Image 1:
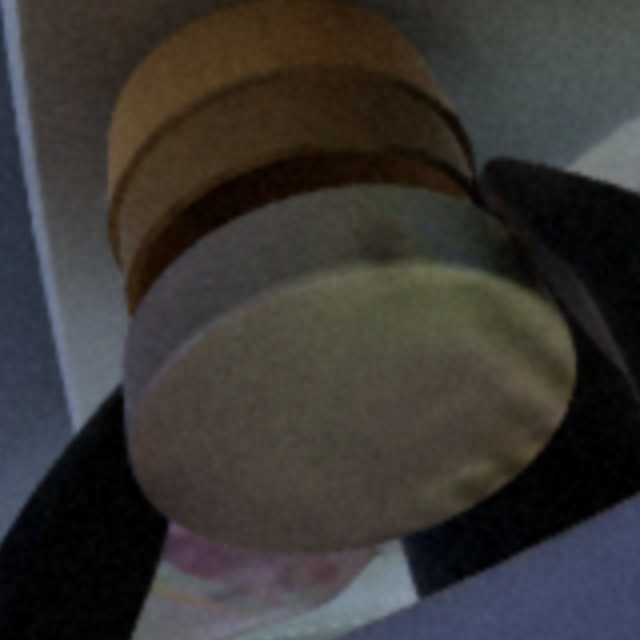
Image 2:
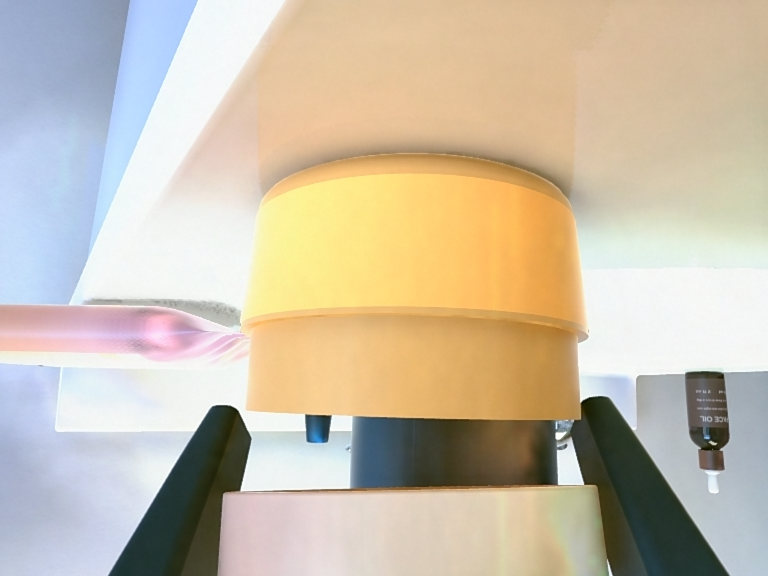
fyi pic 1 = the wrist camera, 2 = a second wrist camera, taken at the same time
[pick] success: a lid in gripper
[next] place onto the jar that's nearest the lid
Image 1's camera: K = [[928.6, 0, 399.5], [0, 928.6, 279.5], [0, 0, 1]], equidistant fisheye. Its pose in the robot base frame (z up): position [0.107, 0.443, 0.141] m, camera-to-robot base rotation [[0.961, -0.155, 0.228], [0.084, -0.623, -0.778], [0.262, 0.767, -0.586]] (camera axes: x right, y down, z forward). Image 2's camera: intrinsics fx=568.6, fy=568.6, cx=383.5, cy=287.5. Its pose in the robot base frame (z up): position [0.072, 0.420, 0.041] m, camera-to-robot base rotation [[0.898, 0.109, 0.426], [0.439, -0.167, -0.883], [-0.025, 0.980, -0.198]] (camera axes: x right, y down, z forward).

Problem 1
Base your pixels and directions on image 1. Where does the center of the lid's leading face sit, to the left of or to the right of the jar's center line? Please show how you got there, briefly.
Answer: Leading end at x=338, y=356, jar at x=313, y=280
Gap along the axis ≈ 14.8 mm
Pushed straight on, it lands at x=319, y=288
Its miss has a component of 4.1 px right
Scale that way ≈ 5.69 px/mm
Offset = 4.1 / 5.69 = 0.7 mm
Answer: right

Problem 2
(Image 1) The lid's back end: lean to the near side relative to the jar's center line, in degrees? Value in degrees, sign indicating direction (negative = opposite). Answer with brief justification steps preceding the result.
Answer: If it were straight, the lid would be seen about 58° from end-on
It's seen about 50° from end-on
Its back end leans 58 - 50 = 8° to the near side, so its leading end points to the far side
Answer: +8

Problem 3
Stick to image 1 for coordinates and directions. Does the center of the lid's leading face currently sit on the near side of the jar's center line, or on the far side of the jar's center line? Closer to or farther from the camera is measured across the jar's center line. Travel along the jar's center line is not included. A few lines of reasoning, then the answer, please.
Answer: Image 1: leading end at x=338, y=356, jar at x=313, y=280
Image 2: leading end at x=408, y=488, jar at x=410, y=413
Let g be the gap along the axis, d the offset away from image 1's camera, and s the offset to the right in image 1
s ≈ 0.7 mm
In image 1 it looks 13.4 mm out along the axis: 0.79 g + 0.61 d = 13.4
In image 2 it looks 14.7 mm out along the axis: 1.0 g - 0.02 d - 0.01 s = 14.7
Solving: g = 14.8 mm, d = 2.8 mm
Answer: far side
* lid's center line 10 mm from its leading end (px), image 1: x=351, y=401
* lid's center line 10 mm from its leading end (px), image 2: x=409, y=542
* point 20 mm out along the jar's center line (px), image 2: x=408, y=518
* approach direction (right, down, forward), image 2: [0.02, -0.98, 0.20]
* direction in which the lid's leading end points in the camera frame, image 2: [-0.02, -0.95, 0.33]
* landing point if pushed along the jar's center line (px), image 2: x=409, y=413
